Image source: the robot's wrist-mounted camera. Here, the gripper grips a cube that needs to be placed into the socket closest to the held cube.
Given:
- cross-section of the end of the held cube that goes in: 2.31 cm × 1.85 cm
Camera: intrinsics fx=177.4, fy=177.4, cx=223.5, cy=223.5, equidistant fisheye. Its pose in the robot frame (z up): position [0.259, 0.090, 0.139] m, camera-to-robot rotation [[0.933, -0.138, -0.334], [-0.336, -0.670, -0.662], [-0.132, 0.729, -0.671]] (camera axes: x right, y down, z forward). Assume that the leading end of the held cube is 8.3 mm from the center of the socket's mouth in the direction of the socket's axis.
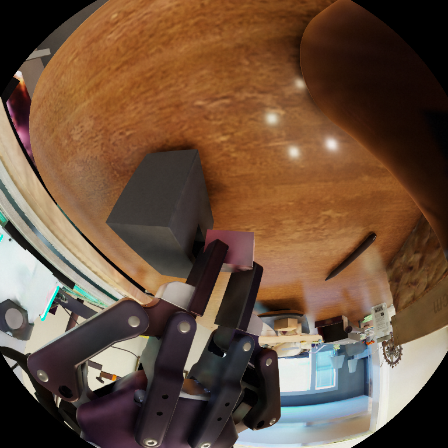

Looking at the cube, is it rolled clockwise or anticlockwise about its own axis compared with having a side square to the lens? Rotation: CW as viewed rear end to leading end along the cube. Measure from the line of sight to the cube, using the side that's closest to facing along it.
clockwise
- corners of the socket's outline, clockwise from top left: [198, 223], [205, 241], [200, 266], [191, 251]
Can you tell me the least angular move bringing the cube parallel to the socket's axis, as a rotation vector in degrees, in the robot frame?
[0, 0, -1]
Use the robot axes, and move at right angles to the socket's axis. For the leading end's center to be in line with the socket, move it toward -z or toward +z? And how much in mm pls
-z, 6.8 mm
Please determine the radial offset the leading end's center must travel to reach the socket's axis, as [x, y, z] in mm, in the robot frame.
[-1.4, -4.7, -6.8]
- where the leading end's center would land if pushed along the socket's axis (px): [195, 250]
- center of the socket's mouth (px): [199, 246]
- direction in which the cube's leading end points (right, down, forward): [-0.99, -0.04, 0.16]
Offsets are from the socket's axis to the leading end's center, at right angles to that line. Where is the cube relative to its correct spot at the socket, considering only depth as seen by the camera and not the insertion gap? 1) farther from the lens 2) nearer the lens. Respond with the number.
2
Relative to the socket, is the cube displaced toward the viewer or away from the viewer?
Toward the viewer
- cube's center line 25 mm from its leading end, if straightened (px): [251, 254]
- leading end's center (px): [208, 251]
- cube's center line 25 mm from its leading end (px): [251, 254]
